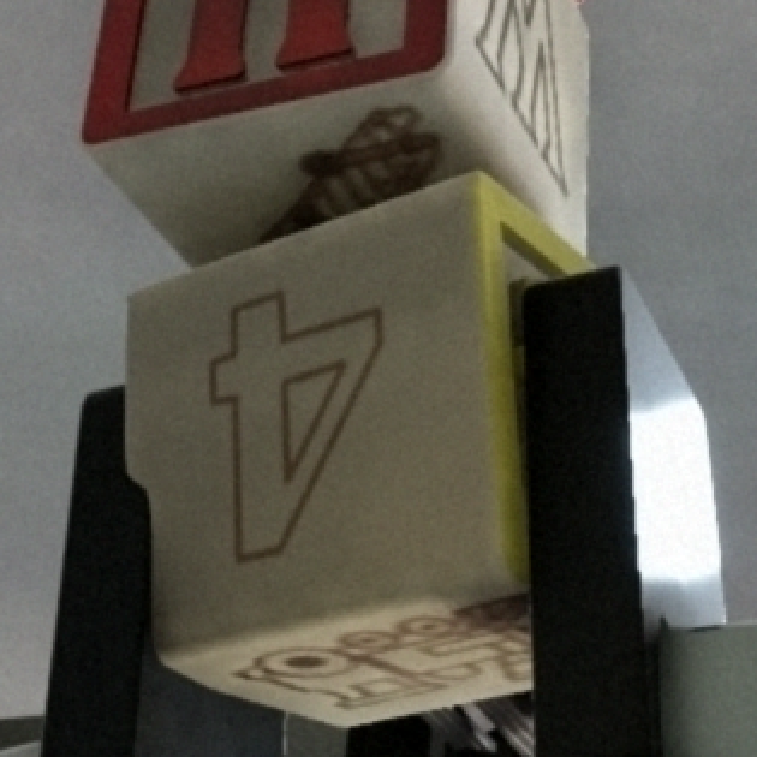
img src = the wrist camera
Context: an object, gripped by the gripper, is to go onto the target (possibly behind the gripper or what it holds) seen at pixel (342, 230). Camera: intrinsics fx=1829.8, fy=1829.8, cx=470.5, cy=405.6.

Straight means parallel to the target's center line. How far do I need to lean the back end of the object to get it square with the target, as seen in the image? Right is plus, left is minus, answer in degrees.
-7°
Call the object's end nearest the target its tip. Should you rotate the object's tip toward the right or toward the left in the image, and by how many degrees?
Toward the right, 7°
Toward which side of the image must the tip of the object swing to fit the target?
Right
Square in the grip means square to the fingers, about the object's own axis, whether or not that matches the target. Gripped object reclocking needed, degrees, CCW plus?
-8°
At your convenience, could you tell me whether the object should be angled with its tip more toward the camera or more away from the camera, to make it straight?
Away
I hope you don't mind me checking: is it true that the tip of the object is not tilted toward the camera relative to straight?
No
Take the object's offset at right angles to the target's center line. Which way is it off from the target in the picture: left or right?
Right
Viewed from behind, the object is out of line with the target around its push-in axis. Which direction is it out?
Counterclockwise
